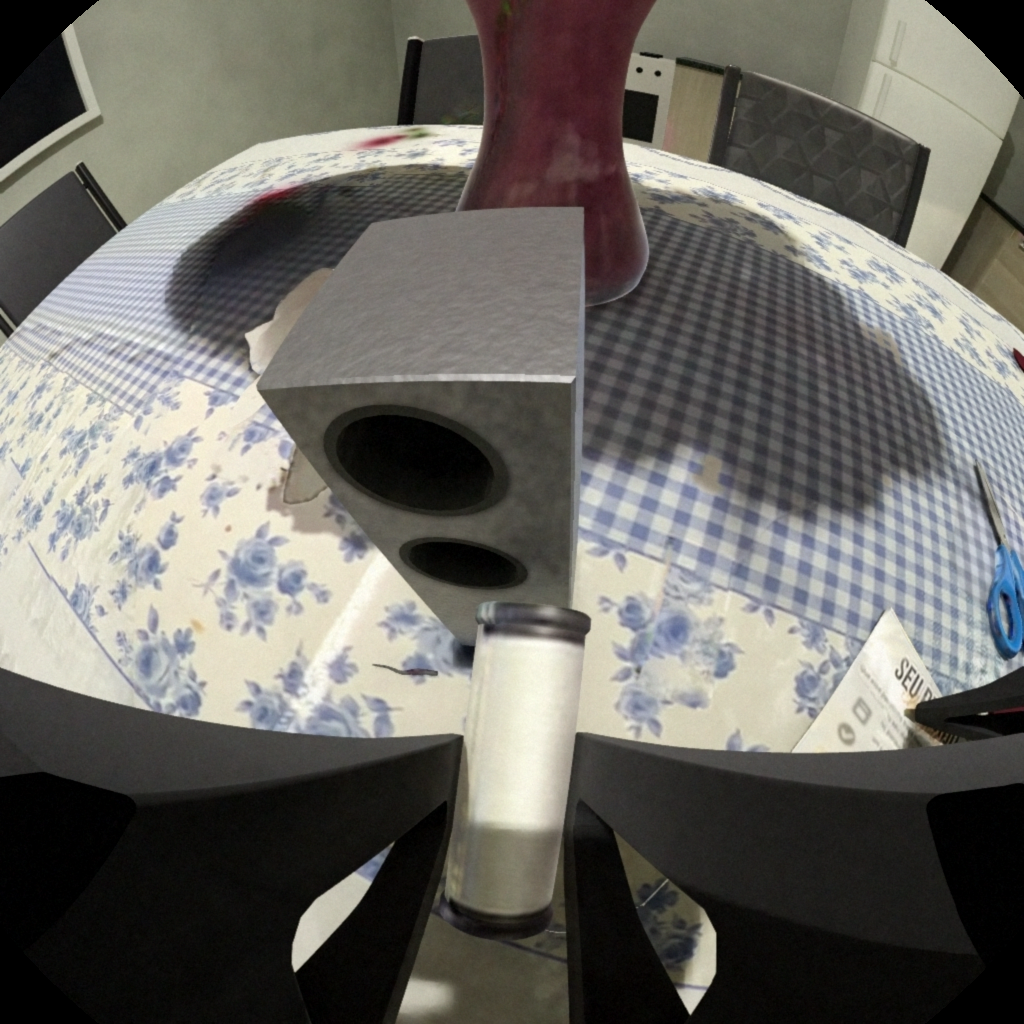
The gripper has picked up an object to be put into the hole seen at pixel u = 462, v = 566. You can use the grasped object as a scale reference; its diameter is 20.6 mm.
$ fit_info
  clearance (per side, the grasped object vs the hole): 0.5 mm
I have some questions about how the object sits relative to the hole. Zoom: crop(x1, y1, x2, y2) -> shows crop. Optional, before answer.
crop(180, 394, 810, 1024)
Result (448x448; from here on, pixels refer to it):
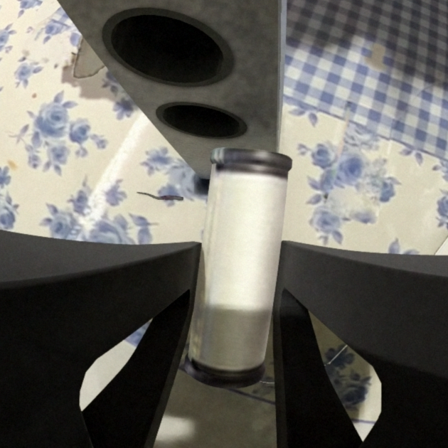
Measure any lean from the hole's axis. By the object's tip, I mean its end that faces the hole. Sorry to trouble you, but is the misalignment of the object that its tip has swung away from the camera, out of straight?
No
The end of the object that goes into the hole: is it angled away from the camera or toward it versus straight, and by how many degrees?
Toward the camera, 8.5°
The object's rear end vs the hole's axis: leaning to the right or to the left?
right
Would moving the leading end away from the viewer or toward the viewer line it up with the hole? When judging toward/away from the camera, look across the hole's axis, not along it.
away
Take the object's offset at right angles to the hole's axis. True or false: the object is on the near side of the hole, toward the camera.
True
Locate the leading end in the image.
(251, 154)
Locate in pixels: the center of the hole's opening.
(200, 122)
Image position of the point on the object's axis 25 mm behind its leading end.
(240, 252)
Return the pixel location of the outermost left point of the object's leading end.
(211, 149)
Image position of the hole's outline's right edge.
(240, 129)
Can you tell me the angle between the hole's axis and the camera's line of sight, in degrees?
69.2
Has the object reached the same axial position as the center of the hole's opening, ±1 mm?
no
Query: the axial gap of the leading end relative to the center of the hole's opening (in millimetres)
8
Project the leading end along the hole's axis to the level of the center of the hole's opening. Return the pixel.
(255, 126)
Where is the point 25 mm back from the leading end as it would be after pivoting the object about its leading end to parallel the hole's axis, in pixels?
(238, 254)
